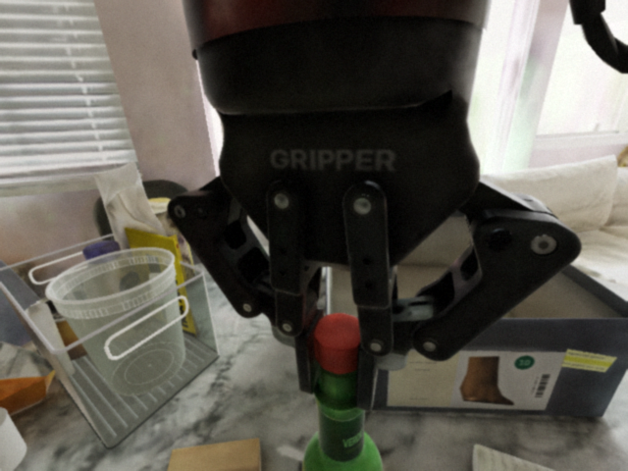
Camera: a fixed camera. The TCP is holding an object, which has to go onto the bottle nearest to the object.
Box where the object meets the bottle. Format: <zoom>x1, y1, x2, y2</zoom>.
<zoom>290, 300, 390, 400</zoom>
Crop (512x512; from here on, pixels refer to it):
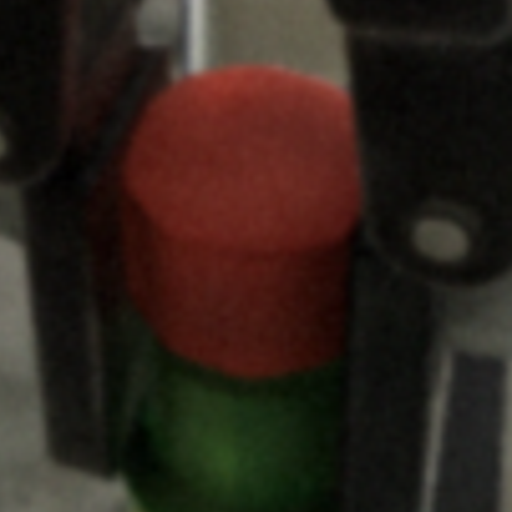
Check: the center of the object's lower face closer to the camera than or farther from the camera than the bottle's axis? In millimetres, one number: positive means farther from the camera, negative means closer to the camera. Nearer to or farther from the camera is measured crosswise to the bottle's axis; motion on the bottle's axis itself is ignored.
0.4
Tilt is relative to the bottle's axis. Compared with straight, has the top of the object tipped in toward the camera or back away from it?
It has tipped 4 degrees in toward the camera.
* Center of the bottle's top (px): [257, 305]
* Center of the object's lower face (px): [255, 267]
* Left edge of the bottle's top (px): [146, 302]
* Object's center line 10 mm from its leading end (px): [252, 188]
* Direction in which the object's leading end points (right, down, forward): [0.06, 0.89, 0.45]
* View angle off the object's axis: 41 degrees
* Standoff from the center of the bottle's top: 4.3 mm
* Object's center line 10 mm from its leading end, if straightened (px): [254, 182]
